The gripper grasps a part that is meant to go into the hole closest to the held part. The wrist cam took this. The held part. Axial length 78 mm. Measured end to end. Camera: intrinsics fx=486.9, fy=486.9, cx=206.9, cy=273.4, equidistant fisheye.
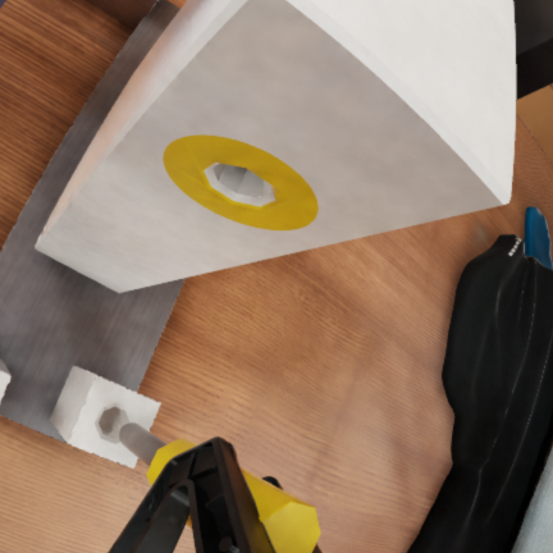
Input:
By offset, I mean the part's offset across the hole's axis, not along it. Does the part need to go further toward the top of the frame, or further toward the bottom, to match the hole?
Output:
Further toward the top

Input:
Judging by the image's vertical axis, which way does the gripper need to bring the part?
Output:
Up
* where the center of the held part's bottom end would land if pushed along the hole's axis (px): [120, 426]
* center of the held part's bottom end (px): [125, 430]

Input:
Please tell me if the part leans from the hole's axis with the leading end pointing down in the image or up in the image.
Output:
up

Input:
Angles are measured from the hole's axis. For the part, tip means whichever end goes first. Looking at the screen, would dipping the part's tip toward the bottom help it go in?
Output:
Yes

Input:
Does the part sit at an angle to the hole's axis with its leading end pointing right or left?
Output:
left

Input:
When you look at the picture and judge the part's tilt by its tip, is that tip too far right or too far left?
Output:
The tip is too far left.
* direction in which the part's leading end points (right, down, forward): [-0.50, 0.01, 0.87]
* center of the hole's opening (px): [115, 423]
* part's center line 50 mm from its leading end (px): [206, 490]
